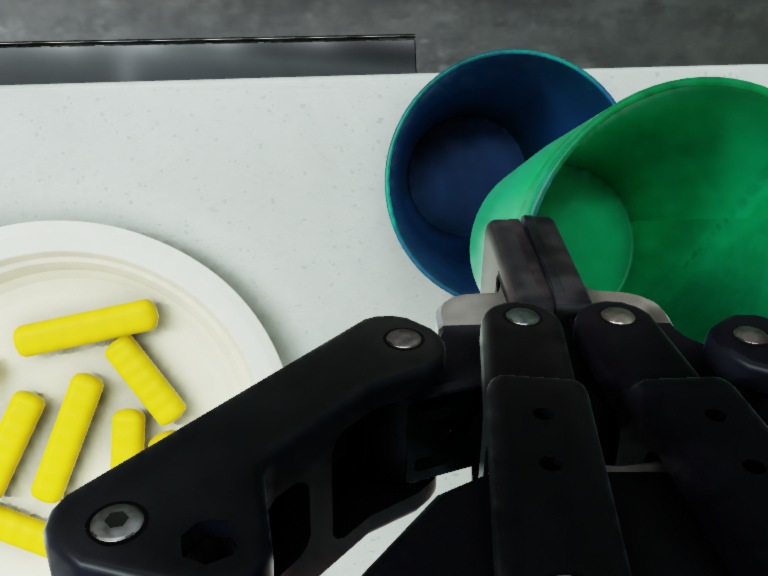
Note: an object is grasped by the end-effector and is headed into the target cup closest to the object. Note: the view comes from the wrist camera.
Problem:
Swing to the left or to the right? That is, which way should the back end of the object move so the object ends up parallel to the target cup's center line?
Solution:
Left
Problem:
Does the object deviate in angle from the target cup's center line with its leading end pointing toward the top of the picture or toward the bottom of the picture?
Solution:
Down
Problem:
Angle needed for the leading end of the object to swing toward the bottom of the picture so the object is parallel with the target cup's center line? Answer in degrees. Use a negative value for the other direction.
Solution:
-2
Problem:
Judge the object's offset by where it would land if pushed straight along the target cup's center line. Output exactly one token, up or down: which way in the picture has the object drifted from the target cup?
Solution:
down
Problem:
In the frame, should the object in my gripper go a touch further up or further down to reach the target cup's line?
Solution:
up
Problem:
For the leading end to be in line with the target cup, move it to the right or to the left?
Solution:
Left
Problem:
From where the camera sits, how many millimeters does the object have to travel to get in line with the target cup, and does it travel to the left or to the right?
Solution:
9 mm, to the left
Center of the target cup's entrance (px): (513, 181)
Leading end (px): (553, 247)
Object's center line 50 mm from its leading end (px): (630, 262)
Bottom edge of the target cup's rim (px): (510, 304)
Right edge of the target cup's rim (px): (634, 181)
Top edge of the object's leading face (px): (554, 159)
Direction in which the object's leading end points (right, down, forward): [-0.17, -0.12, 0.98]
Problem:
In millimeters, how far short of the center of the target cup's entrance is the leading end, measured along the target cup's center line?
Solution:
Unclear when looking along the axis: about 1 to 29 mm. A side view would settle it.
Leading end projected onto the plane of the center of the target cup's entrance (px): (542, 243)
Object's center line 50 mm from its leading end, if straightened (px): (611, 268)
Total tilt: 6°
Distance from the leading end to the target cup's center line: 21 mm
